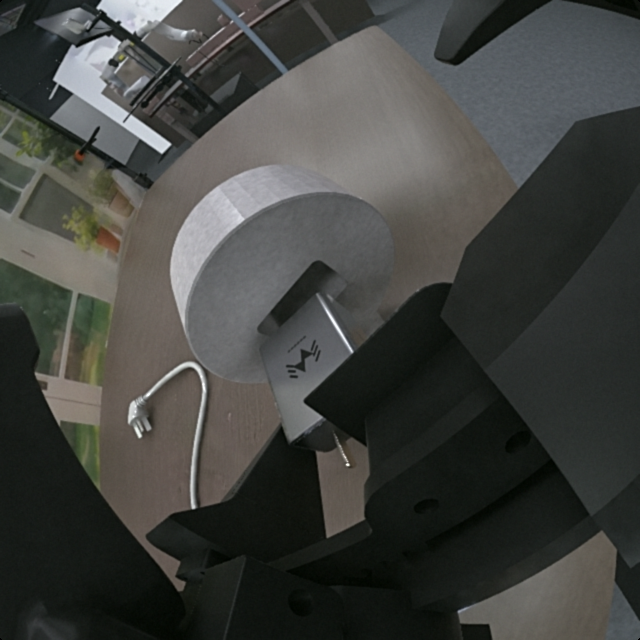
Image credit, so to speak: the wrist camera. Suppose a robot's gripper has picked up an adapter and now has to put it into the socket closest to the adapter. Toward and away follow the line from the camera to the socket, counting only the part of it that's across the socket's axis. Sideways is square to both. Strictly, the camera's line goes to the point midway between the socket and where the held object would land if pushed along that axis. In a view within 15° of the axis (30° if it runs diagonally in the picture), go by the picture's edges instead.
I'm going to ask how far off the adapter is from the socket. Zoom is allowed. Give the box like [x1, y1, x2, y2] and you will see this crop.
[150, 240, 470, 560]
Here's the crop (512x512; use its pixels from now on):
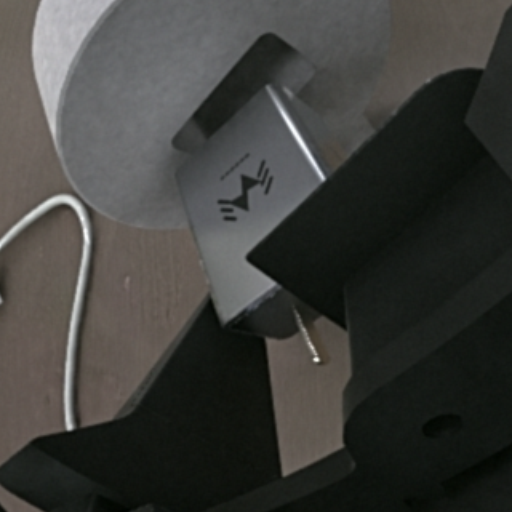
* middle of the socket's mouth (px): (245, 104)
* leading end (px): (249, 147)
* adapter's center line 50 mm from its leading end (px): (314, 286)
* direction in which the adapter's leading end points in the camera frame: [-0.34, -0.63, 0.70]
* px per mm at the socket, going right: 3.4
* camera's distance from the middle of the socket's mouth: 14.8 cm
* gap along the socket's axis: 8.3 mm
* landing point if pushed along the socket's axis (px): (236, 129)
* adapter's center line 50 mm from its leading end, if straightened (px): (345, 280)

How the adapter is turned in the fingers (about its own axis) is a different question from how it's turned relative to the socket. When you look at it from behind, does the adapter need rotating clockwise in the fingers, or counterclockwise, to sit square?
counterclockwise

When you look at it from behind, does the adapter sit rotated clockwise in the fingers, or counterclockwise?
clockwise

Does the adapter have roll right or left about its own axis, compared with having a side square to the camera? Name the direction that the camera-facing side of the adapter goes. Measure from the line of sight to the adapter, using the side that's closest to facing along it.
left

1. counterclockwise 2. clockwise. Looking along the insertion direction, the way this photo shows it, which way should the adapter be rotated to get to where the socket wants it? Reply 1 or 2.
1

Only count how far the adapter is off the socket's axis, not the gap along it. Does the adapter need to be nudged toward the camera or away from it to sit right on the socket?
Toward it

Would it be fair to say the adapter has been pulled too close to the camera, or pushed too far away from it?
pushed

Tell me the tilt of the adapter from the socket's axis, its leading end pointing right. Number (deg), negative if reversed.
7

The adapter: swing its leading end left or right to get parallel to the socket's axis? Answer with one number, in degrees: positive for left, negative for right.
7

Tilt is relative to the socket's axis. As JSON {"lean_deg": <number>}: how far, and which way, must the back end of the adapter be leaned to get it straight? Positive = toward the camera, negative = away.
{"lean_deg": -9}

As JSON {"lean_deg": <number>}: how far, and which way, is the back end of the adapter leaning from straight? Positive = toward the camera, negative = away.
{"lean_deg": 9}
